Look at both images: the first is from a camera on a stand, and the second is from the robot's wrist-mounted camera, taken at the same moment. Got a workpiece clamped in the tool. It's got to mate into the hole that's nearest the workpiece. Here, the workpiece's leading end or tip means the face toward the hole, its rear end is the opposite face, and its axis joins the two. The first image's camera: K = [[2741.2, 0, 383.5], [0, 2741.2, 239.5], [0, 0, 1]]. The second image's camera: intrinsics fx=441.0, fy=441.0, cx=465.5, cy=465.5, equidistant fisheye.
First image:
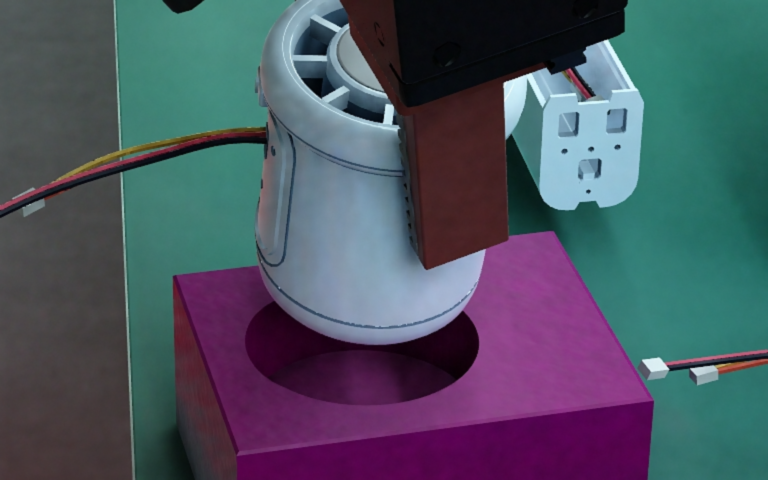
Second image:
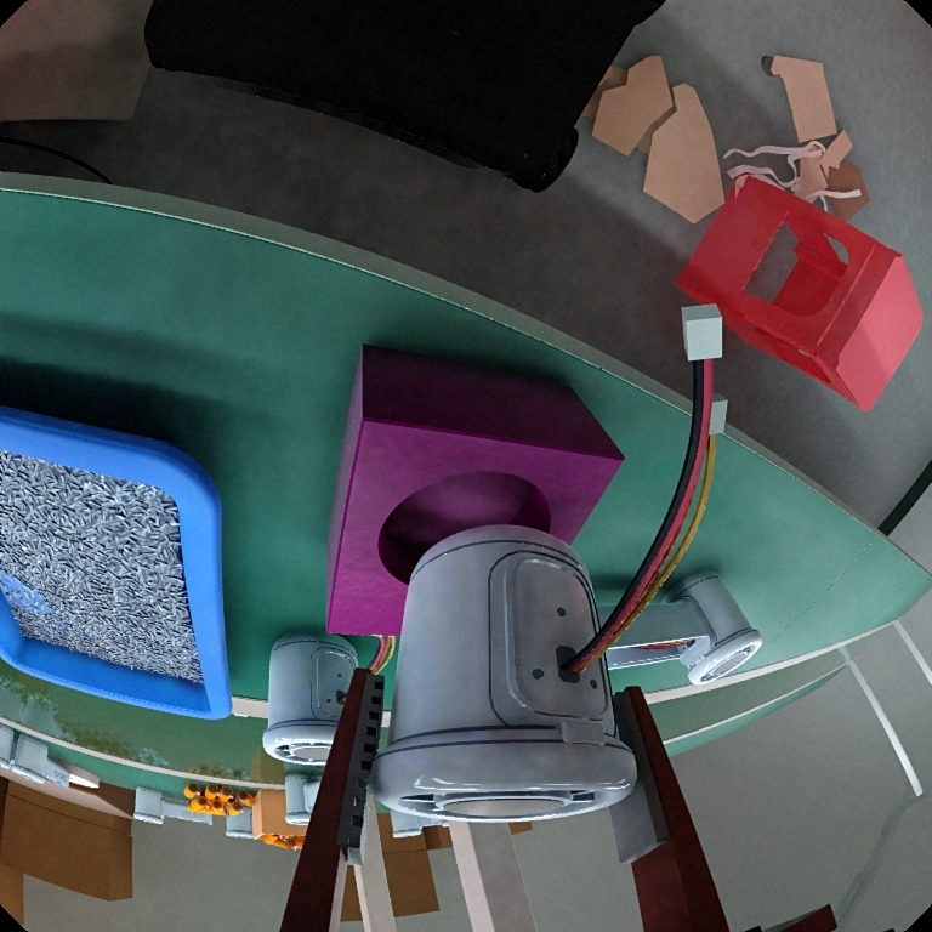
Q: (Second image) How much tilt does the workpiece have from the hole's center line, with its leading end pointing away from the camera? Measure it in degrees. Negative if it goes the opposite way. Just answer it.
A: 5

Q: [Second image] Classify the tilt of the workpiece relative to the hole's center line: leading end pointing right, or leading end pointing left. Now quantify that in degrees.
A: right, 12°

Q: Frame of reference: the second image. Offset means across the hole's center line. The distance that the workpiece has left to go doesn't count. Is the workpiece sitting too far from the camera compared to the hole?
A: Yes

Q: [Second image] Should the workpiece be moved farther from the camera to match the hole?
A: No

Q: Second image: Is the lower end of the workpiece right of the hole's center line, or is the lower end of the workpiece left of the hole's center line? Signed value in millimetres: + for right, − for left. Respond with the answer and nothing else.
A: 5.7

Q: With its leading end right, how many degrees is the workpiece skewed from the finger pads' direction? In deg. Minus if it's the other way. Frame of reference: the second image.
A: 0
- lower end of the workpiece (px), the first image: (366, 272)
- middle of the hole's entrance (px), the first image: (362, 339)
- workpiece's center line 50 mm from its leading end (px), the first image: (389, 104)
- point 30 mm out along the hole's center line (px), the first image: (364, 225)
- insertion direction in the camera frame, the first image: [-0.02, 0.86, 0.52]
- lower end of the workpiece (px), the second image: (499, 580)
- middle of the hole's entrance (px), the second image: (467, 540)
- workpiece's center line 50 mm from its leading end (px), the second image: (503, 751)
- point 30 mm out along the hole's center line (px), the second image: (491, 627)
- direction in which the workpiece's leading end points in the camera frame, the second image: [0.03, -0.60, 0.80]
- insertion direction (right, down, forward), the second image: [-0.20, -0.62, 0.76]
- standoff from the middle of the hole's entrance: 12.6 mm
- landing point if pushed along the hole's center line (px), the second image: (489, 548)
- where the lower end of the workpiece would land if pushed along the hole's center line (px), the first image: (365, 319)
